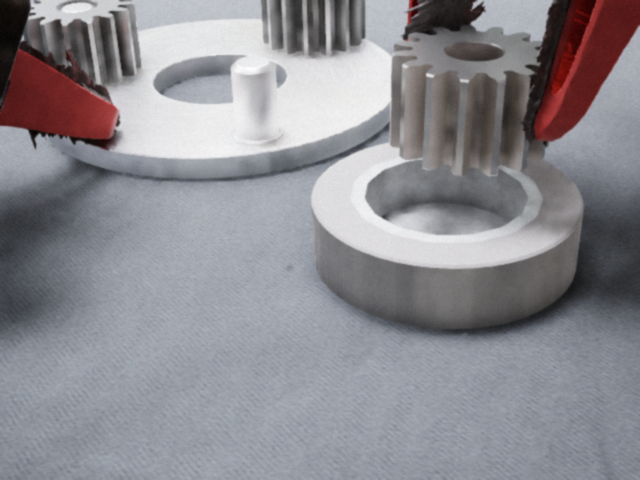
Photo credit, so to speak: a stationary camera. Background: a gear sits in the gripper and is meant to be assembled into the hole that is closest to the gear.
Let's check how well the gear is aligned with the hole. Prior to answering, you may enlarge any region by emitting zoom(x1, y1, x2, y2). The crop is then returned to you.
zoom(280, 0, 640, 360)
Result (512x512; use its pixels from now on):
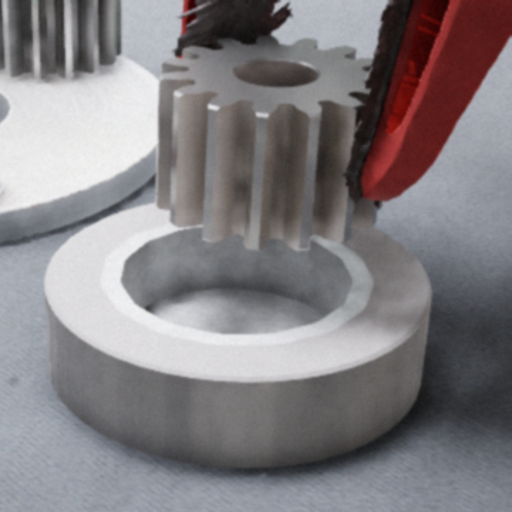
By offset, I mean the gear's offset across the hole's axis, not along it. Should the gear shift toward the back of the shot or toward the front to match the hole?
Toward the front
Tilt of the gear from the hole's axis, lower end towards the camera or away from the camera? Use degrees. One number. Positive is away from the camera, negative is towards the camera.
-1
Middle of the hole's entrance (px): (235, 275)
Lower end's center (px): (267, 202)
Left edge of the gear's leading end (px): (155, 196)
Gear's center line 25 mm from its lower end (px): (276, 75)
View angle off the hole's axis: 62°
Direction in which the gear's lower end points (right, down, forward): [0.01, 0.86, 0.51]
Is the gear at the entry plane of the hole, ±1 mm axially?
No
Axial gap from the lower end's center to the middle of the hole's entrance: 13.3 mm
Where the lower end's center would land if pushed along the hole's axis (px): (263, 264)
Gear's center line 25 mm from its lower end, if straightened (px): (274, 76)
